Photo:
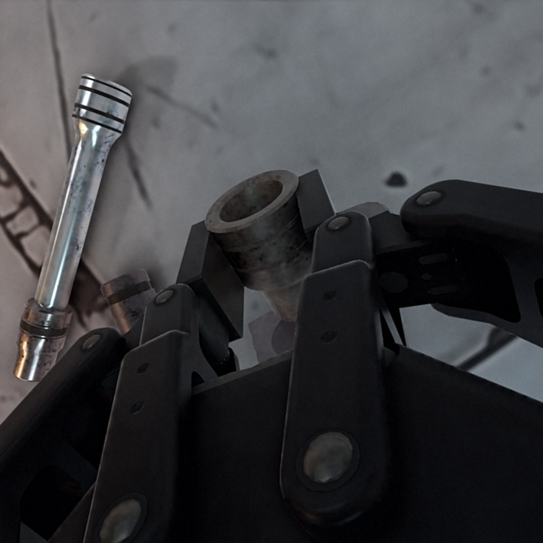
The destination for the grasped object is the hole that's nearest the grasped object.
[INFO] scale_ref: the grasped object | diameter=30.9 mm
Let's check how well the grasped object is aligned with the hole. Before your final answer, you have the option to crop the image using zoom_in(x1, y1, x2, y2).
zoom_in(170, 150, 440, 420)
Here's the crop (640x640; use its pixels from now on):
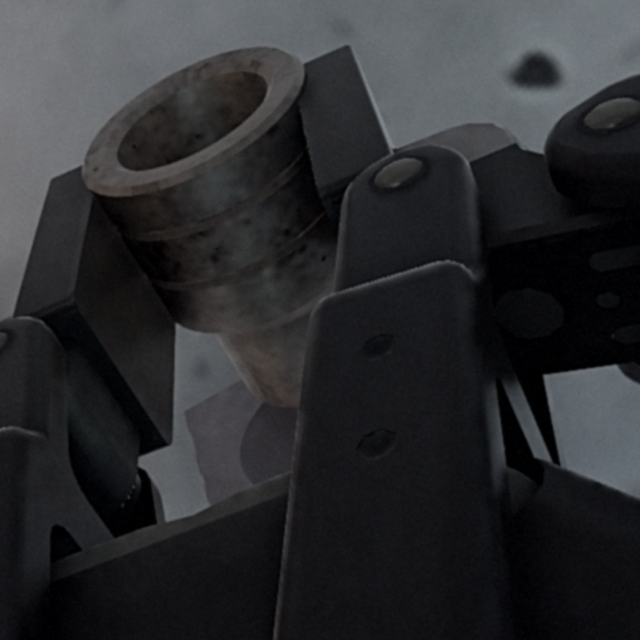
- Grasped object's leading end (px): x=317, y=351
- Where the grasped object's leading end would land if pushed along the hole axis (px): x=349, y=409
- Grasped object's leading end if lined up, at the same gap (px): x=301, y=361
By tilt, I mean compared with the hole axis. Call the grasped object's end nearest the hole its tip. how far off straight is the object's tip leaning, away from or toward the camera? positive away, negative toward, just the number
+5°
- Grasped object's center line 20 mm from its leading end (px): x=261, y=249
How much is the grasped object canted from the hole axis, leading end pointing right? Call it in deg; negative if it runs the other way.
0
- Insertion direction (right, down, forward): [0.44, 0.77, 0.46]
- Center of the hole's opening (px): x=333, y=418
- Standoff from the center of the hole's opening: 11.9 mm
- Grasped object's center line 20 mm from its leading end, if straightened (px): x=258, y=244
